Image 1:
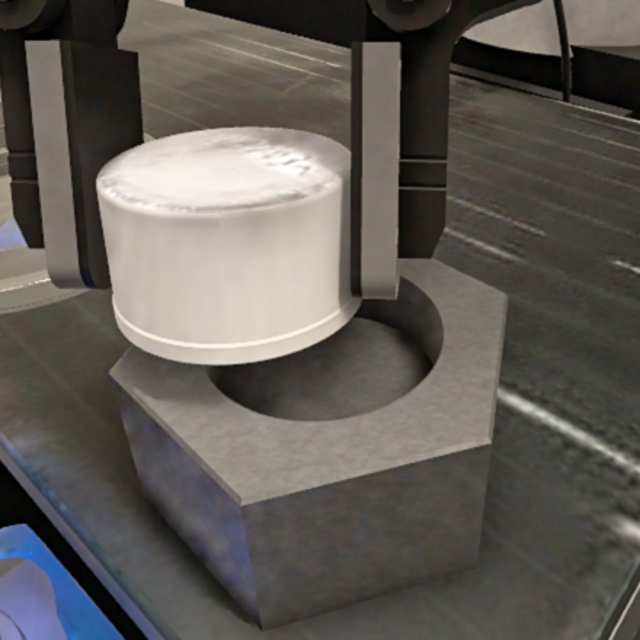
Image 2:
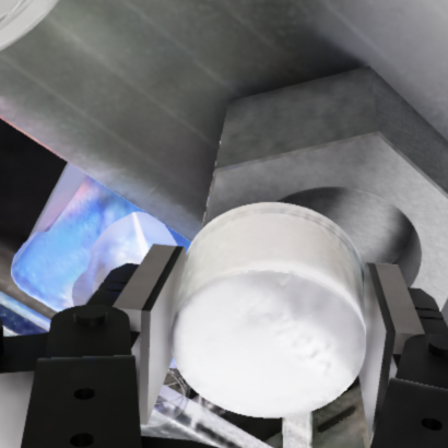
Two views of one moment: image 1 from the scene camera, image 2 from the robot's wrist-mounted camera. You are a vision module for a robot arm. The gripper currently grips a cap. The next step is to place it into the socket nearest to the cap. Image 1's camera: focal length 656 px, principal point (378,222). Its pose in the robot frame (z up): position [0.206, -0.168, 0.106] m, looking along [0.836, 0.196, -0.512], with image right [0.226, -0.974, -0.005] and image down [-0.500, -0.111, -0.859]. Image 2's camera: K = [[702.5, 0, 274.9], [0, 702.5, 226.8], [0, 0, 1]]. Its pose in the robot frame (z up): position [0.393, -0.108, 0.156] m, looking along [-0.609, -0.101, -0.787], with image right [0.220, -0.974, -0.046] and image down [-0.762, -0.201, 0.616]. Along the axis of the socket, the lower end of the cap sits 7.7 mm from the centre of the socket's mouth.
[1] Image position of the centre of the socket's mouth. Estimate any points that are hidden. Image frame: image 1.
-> (323,328)
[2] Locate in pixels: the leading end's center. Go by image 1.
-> (243,292)
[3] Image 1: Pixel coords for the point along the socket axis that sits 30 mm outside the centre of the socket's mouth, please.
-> (313,174)
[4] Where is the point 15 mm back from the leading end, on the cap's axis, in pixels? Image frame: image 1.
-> (236,210)
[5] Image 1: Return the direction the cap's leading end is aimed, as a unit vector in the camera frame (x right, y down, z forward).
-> [0.00, 0.91, 0.42]
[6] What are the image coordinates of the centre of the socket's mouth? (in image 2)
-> (330,260)
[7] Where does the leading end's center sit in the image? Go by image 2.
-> (273,280)
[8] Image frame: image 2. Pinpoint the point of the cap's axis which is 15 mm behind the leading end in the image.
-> (270,323)
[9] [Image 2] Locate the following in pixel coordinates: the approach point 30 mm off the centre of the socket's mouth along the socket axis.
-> (333,358)
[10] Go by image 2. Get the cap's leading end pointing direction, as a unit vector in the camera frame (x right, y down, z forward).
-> [0.04, -0.53, 0.85]
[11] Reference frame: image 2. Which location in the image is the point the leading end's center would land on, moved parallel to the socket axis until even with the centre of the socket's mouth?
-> (274,257)
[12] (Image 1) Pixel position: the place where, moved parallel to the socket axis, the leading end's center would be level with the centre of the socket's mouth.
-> (248,327)
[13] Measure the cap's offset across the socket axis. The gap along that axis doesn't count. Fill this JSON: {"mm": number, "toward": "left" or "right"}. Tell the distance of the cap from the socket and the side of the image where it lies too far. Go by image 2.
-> {"mm": 13.1, "toward": "left"}
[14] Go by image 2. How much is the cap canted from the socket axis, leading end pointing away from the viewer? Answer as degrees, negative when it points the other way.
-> 6
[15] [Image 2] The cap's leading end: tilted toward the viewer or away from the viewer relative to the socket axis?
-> Away
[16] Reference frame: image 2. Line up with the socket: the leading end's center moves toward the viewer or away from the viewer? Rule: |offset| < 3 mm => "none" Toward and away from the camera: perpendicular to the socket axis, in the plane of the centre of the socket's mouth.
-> none
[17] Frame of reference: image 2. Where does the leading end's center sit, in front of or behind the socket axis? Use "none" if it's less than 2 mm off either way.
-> none
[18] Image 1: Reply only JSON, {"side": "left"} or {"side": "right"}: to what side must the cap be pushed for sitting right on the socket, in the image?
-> {"side": "right"}
